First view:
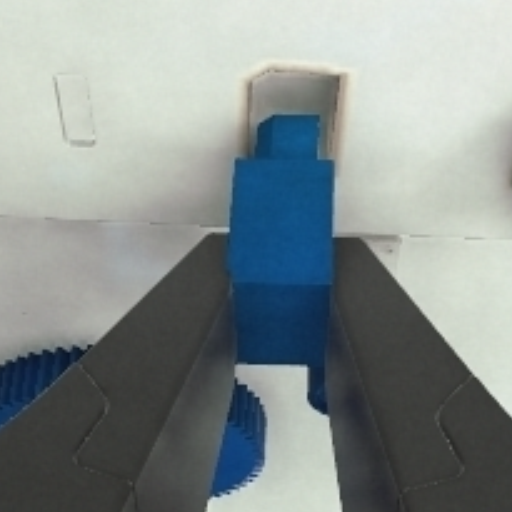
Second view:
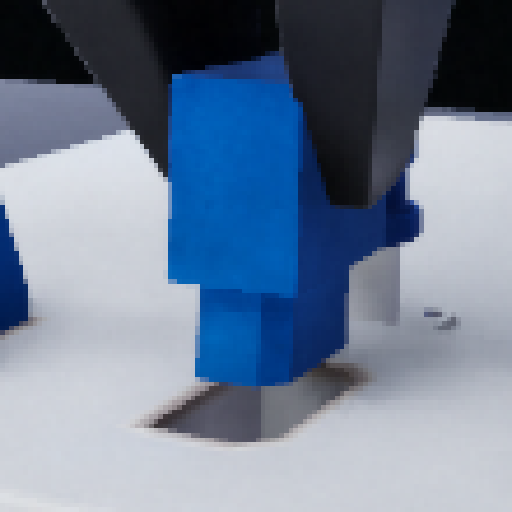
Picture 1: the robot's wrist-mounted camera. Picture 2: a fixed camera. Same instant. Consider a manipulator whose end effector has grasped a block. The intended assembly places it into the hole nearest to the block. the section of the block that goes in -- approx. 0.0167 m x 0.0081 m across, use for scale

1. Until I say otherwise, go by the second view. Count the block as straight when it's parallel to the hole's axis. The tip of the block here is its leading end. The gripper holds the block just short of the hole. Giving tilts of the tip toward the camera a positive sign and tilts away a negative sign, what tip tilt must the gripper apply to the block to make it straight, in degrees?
-2°
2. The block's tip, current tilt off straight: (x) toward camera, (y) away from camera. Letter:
x
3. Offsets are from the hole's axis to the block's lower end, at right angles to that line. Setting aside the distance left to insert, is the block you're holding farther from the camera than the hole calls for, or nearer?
Farther
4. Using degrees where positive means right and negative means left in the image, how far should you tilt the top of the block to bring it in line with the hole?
-2°
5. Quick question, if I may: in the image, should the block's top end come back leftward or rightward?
It should come back 2° leftward.
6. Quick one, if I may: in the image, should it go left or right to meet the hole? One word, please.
left
